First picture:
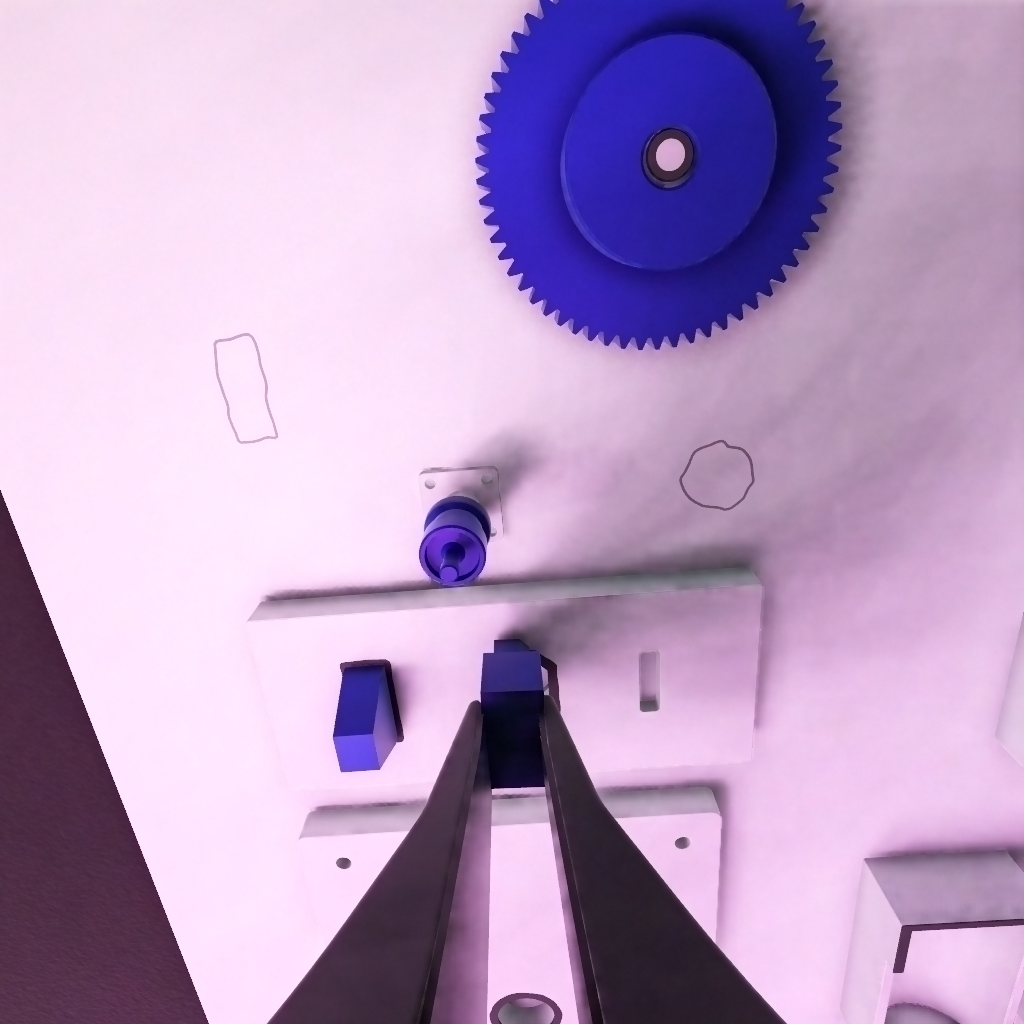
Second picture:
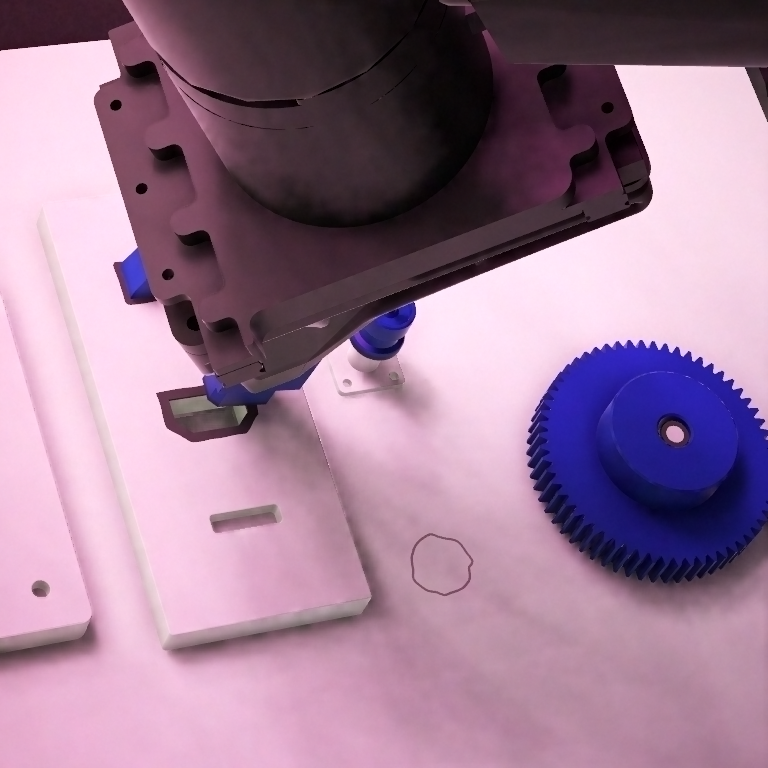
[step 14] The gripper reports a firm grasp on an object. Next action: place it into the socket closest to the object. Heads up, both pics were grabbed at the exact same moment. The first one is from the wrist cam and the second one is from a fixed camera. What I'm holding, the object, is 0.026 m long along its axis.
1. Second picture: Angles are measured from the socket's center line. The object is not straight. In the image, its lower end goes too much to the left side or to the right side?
left
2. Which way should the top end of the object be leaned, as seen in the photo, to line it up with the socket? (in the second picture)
Left
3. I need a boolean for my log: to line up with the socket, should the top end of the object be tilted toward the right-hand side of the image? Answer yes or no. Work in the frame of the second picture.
no
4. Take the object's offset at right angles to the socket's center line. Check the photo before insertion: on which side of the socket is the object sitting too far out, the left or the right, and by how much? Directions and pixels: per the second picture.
The right, 3.8 mm
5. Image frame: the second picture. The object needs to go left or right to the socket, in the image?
Left
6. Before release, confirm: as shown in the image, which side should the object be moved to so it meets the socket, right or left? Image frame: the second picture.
Left
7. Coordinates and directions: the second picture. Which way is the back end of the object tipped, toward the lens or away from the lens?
Away from the lens
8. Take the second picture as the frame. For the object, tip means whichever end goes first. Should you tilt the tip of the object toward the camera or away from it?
away
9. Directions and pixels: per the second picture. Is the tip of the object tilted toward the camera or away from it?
toward
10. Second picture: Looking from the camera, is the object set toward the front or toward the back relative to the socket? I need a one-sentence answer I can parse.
It is set toward the back.
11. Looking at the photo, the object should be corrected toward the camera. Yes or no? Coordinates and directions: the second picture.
Yes
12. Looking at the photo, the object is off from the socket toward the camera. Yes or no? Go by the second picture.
No
